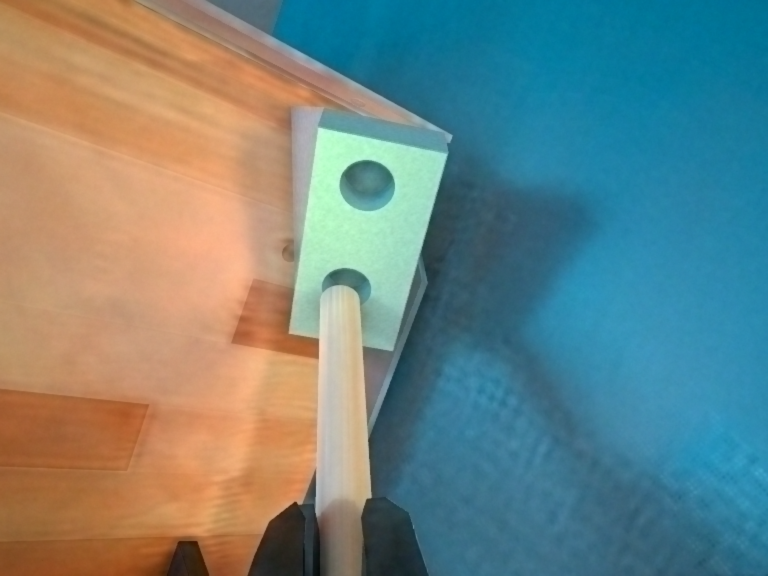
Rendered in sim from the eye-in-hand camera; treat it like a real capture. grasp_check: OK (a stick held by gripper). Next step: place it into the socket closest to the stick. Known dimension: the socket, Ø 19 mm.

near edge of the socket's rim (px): [349, 268]
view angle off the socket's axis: 35°
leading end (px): [339, 299]
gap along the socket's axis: 1.8 mm

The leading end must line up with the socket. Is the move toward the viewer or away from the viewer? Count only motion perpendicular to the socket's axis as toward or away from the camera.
toward
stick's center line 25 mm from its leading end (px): [340, 345]

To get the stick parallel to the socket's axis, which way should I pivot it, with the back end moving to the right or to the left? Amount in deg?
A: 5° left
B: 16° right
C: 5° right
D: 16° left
A

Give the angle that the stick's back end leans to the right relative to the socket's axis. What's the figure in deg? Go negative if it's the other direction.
+5
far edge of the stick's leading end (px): [337, 314]
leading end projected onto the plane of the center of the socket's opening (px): [340, 297]
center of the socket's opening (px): [346, 288]
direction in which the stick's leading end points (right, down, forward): [-0.06, -0.62, 0.78]
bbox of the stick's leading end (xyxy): [320, 284, 359, 314]

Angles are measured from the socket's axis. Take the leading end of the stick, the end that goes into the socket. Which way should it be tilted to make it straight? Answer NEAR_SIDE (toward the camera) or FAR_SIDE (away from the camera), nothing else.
FAR_SIDE

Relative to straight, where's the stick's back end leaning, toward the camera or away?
It's leaning away from the camera.
